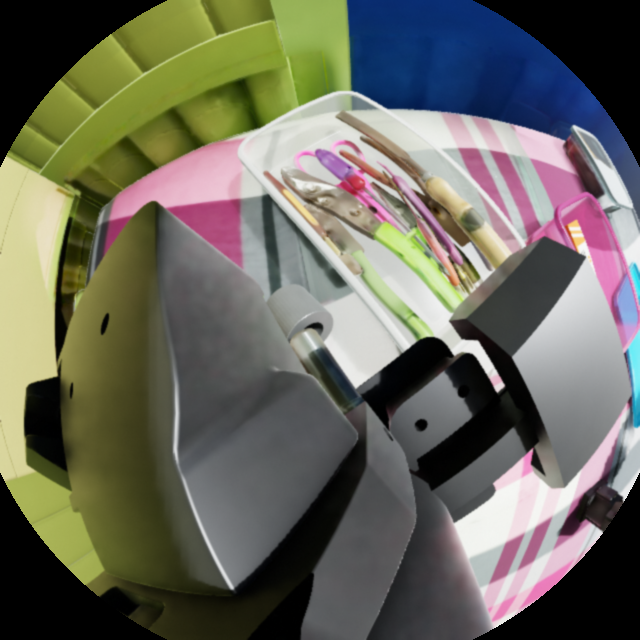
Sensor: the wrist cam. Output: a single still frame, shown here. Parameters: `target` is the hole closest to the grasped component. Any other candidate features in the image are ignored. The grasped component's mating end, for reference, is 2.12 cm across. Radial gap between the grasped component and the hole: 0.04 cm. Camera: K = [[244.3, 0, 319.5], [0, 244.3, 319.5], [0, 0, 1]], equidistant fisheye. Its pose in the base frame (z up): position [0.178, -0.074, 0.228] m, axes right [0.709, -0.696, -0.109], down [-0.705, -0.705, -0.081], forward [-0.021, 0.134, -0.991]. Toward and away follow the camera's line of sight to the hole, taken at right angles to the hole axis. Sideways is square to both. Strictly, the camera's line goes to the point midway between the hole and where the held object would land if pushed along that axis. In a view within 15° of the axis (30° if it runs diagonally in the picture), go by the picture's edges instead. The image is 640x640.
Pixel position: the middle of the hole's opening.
[311, 334]
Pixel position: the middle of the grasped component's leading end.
[302, 337]
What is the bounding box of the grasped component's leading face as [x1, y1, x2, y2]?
[289, 327, 315, 347]
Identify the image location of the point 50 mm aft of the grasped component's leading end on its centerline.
[340, 397]
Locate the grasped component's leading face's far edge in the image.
[307, 342]
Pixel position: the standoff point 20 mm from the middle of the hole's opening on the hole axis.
[327, 352]
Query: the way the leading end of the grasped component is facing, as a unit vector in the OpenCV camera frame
[-0.50, -0.71, 0.50]
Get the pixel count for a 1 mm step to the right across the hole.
1.4
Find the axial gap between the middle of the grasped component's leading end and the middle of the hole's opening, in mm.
2.9 mm
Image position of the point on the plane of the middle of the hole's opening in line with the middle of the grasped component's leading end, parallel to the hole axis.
[300, 335]
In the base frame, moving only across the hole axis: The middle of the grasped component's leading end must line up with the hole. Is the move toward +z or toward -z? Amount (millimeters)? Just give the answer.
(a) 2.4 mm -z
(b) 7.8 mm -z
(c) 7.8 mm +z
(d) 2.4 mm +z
b
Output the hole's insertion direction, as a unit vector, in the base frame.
[0.00, 0.89, -0.46]
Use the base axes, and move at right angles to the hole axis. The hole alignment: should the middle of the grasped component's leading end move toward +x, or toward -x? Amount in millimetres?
+x, 5.0 mm
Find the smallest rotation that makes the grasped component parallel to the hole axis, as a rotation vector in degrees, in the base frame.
[-4, 4, 7]
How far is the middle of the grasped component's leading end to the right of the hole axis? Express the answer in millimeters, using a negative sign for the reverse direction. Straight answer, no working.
-6.1
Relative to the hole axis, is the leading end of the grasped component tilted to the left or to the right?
right
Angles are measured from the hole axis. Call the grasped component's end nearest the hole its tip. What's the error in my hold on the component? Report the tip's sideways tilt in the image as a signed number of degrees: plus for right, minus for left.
7°
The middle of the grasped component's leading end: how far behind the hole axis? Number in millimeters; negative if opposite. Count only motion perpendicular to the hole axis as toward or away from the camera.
-8.1
